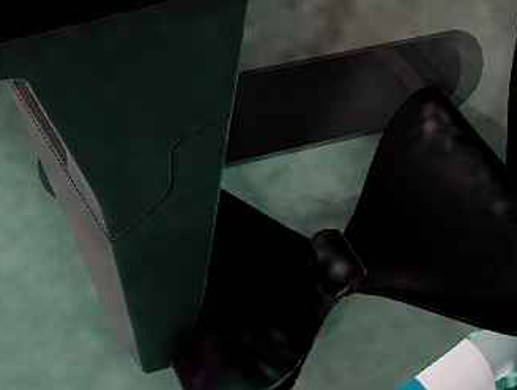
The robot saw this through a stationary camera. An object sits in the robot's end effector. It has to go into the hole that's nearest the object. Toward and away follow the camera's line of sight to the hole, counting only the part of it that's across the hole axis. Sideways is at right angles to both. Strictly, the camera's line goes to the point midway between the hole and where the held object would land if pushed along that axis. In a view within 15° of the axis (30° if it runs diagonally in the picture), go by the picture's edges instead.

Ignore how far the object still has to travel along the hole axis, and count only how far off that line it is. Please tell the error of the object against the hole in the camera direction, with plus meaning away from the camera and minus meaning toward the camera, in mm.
+3.3 mm
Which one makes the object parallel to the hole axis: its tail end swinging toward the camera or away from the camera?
Toward
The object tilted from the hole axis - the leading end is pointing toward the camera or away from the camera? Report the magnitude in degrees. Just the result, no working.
Toward, 10 degrees
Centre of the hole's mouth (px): [267, 111]
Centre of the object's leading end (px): [274, 145]
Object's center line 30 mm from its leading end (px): [396, 338]
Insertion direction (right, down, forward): [-0.41, -0.54, 0.73]
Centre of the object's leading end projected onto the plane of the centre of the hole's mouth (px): [269, 139]
